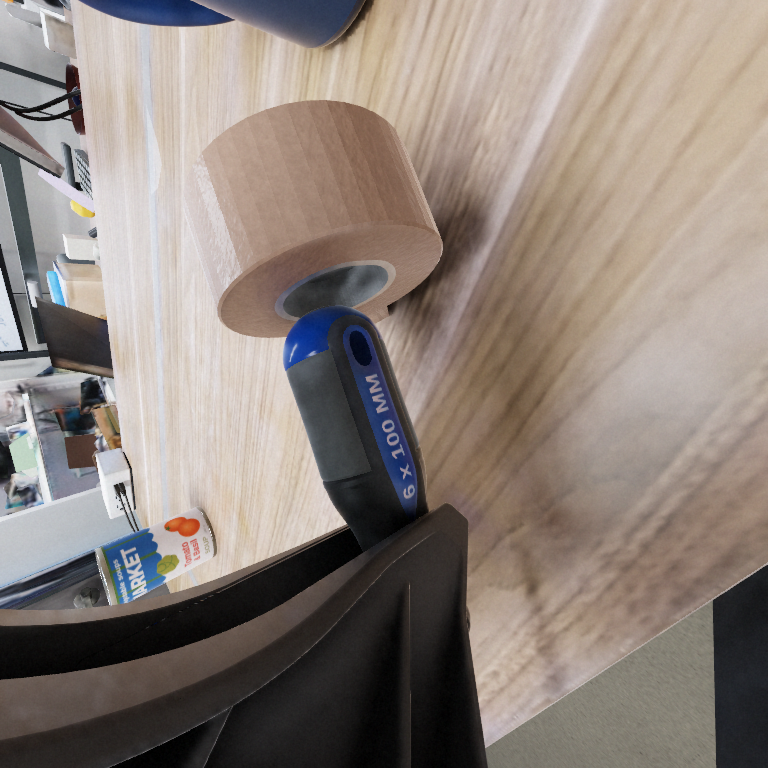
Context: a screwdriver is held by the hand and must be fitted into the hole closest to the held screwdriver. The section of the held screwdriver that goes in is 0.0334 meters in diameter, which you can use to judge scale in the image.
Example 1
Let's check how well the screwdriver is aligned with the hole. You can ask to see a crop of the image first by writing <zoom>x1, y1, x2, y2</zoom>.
<zoom>130, 160, 510, 540</zoom>
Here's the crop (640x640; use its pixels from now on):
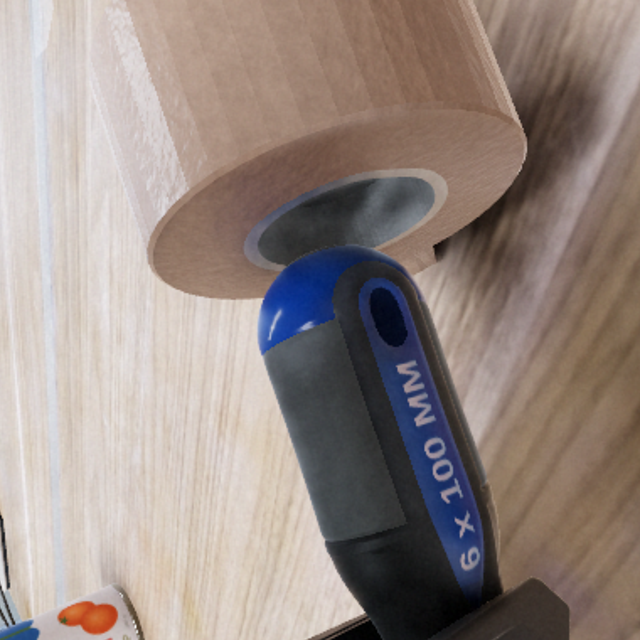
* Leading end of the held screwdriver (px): [321, 256]
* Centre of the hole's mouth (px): [349, 226]
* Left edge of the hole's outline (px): [260, 255]
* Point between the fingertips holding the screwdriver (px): [492, 592]
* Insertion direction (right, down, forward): [-0.34, -0.94, 0.08]
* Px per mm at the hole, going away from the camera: 2.0
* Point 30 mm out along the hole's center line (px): [402, 374]
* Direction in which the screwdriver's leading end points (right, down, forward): [-0.33, -0.94, 0.05]
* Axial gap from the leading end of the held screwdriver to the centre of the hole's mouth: 2 mm
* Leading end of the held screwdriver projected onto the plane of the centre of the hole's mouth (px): [318, 248]
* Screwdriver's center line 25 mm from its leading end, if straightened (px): [362, 374]

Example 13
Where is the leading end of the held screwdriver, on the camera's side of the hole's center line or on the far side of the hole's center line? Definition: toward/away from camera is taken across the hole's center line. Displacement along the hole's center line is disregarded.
Far side

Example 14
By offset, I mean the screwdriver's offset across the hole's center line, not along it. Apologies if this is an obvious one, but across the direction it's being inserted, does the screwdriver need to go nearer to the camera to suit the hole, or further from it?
nearer

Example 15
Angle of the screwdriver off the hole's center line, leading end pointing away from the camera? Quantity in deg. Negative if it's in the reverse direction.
-2
